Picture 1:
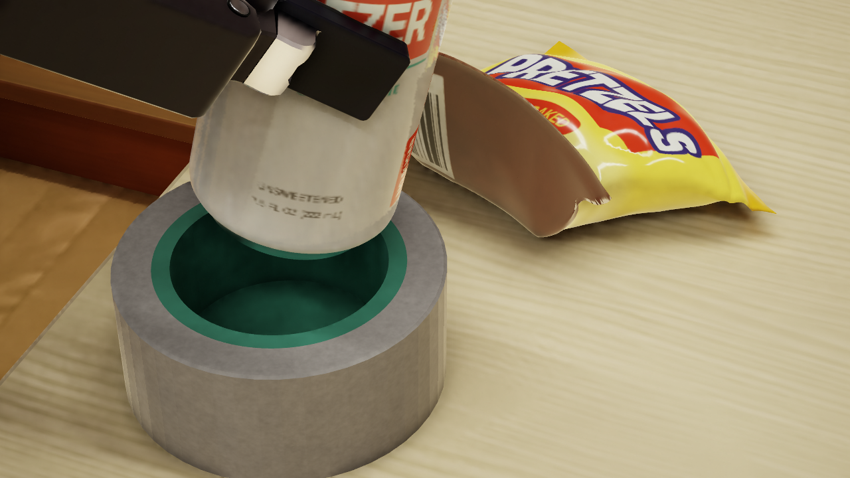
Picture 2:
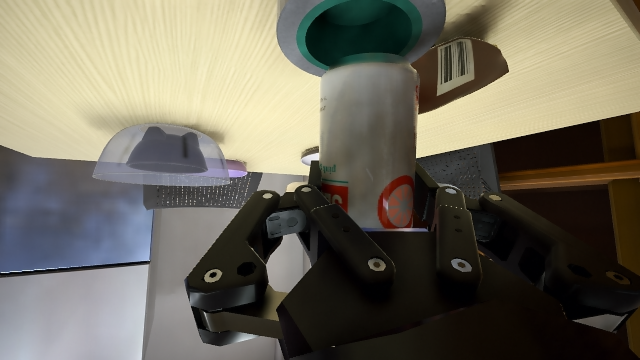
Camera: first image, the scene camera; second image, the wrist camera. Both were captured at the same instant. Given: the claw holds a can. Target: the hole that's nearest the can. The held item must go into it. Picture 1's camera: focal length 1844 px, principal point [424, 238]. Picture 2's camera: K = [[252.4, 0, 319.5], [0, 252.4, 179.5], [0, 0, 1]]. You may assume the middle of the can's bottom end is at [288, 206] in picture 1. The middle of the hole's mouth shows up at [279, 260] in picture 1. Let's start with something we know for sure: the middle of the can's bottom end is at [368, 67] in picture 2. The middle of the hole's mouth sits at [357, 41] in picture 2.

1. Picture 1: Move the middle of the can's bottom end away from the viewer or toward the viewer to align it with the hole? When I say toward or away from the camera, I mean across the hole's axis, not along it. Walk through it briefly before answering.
Picture 1: leading end at [288, 206], hole at [279, 260]
Picture 2: leading end at [368, 67], hole at [357, 41]
Let g be the gap along the axis, d the offset away from picture 1's camera, and s the offset to the right in picture 1
s ≈ 3.5 mm
In picture 1 it looks 14.9 mm out along the axis: 0.76 g + 0.65 d = 14.9
In picture 2 it looks 6.2 mm across the axis (right is positive): 0.98 d - 0.18 s = 6.2
Solving: g = 13.6 mm, d = 7.0 mm
=> toward
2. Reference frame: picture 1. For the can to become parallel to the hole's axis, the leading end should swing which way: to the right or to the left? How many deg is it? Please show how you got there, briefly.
Leading end at [288, 206]
50 mm back along its center line: [321, 57]
If it were straight, that would be at [279, 55]
The difference has a component of 42.0 px to the right
At about 3.87 px/mm, that's 42.0 / 3.87 = 10.9 mm
Its back end leans asin(10.9 / 50) = 13° that way, so its leading end points to the left
=> right, 13°
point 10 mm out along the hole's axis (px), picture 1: [277, 233]
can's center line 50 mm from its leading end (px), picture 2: [365, 151]
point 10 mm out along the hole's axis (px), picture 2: [357, 57]
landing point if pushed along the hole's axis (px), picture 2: [367, 45]
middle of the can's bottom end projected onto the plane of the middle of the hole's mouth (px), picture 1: [290, 244]
